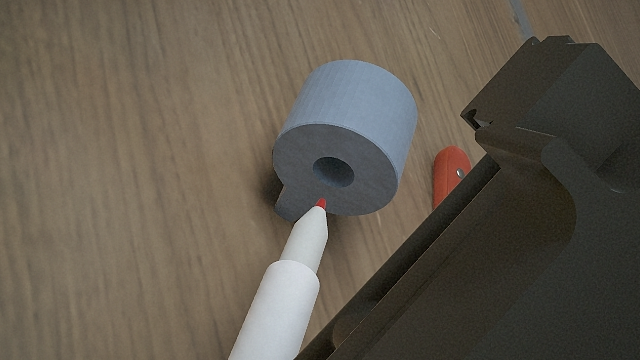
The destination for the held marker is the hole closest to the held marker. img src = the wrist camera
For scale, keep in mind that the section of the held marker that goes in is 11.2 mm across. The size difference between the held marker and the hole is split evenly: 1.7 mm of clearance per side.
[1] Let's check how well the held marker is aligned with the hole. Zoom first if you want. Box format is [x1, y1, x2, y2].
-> [220, 130, 410, 320]
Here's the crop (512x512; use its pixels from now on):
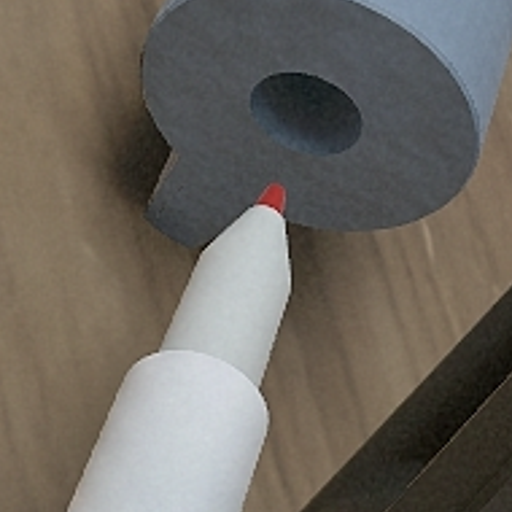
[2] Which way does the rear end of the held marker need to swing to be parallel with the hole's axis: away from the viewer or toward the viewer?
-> Away
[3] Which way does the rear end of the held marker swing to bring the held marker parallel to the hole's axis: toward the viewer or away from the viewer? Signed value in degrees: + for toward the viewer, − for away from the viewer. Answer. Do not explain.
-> -12
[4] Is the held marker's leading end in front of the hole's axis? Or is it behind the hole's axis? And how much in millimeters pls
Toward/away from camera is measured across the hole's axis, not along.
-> 0 mm
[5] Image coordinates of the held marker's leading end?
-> (277, 187)
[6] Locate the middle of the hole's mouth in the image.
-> (305, 114)
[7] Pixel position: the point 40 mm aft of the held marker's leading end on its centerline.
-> (191, 416)
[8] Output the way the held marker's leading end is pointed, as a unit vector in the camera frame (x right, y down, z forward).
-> [0.23, -0.57, 0.79]
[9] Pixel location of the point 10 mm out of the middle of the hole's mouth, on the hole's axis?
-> (283, 172)
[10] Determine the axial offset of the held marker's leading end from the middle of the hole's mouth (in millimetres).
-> 12 mm
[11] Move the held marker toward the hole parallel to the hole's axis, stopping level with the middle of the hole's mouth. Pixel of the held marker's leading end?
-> (304, 116)
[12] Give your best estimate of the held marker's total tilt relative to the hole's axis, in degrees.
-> 12°
